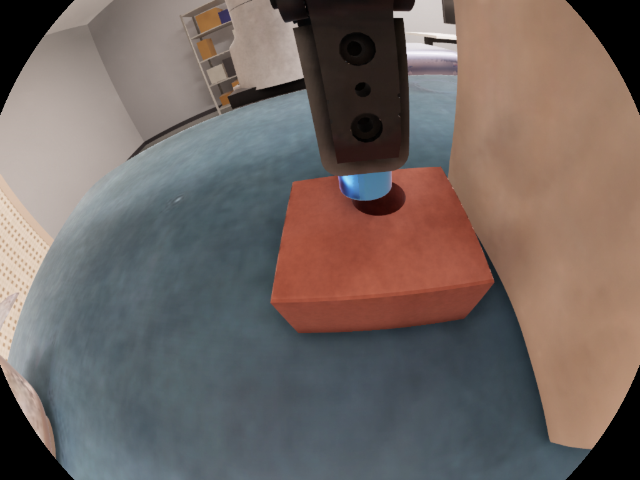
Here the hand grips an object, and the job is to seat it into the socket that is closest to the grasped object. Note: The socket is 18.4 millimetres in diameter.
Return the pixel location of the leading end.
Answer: [365, 185]

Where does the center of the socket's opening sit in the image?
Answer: [378, 196]

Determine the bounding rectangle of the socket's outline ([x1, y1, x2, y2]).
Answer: [351, 179, 405, 215]

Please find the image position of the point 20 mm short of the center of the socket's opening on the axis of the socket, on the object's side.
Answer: [375, 143]

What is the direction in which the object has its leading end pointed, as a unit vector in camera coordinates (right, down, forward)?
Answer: [0.18, 0.69, 0.70]

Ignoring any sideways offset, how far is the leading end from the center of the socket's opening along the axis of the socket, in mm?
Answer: 4 mm

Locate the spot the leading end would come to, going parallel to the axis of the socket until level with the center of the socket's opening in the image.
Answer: [366, 194]

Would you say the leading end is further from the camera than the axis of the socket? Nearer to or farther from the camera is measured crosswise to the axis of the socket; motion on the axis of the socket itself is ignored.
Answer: yes

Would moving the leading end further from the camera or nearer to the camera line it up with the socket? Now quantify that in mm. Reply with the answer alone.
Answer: nearer, 1 mm

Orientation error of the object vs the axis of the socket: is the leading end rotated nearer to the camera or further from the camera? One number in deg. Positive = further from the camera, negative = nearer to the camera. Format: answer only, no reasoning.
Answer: -5

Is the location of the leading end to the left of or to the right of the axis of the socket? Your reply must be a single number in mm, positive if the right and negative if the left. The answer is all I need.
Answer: -4
